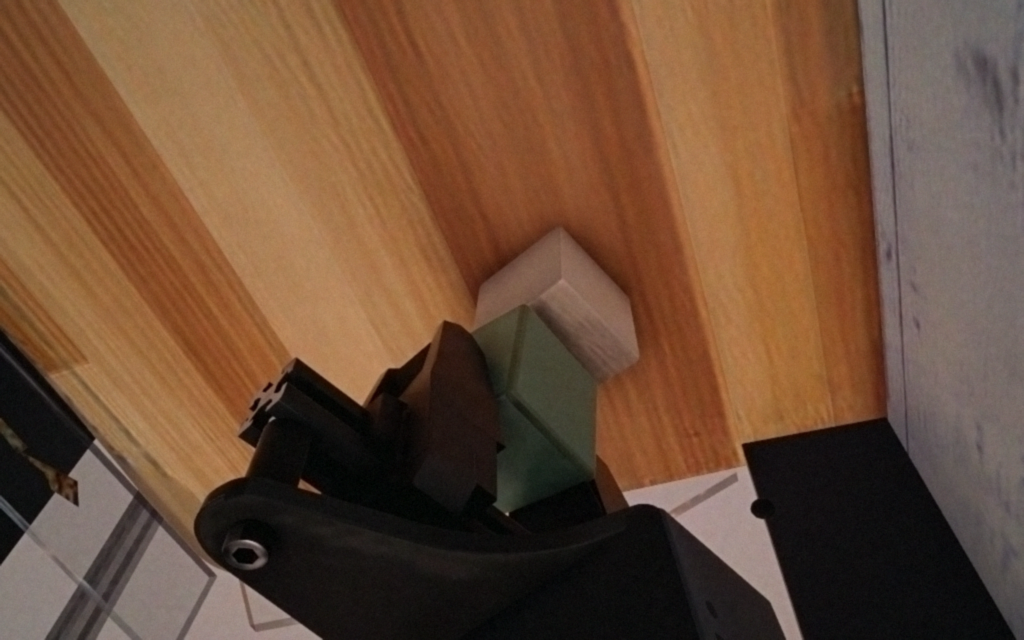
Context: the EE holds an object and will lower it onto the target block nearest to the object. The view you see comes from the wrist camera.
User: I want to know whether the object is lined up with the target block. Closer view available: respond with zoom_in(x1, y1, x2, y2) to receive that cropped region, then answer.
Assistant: zoom_in(330, 200, 710, 580)
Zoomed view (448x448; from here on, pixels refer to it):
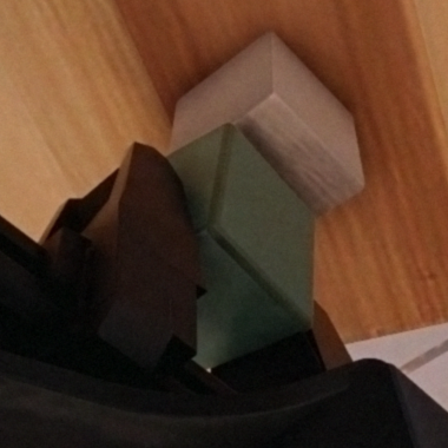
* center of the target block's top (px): (265, 181)
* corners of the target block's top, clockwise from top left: (163, 173), (273, 93), (367, 189), (258, 258)
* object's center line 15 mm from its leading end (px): (205, 254)
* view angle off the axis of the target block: 37°
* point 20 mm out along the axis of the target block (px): (266, 245)
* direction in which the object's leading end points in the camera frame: [0.11, -0.62, 0.78]
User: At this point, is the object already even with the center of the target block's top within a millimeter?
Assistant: no
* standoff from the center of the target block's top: 8.7 mm
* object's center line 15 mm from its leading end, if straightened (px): (211, 250)
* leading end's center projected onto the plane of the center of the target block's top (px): (216, 173)
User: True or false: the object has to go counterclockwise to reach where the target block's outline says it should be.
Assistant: True.
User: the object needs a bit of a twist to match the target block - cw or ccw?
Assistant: ccw
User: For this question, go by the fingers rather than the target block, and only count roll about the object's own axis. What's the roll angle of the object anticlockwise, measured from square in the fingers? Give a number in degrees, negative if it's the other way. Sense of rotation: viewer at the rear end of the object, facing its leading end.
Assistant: -5
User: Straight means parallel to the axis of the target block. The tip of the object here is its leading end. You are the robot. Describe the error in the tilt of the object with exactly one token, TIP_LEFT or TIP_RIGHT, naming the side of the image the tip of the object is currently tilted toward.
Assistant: TIP_RIGHT
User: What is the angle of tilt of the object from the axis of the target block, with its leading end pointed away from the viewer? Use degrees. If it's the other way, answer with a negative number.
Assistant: -4
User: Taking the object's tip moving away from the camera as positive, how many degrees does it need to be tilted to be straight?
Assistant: 4°
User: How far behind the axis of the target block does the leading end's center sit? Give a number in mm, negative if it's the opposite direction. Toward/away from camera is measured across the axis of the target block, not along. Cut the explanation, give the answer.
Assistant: -1.7
